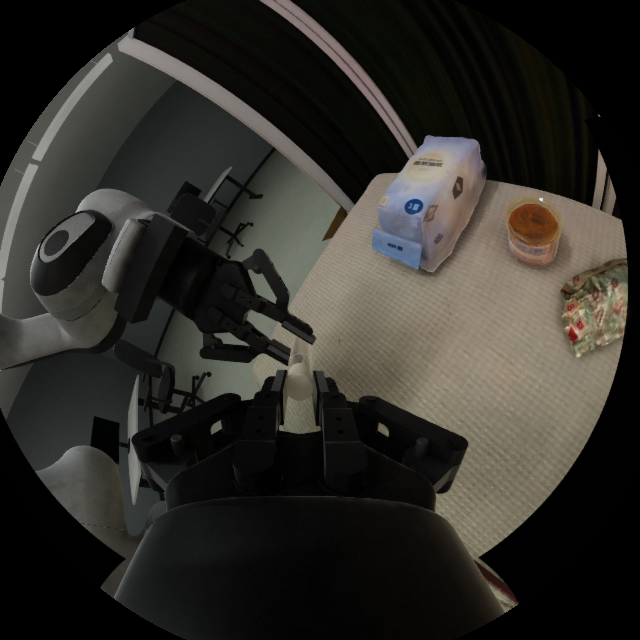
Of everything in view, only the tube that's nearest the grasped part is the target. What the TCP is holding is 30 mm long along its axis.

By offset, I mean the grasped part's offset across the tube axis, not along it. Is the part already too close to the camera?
No
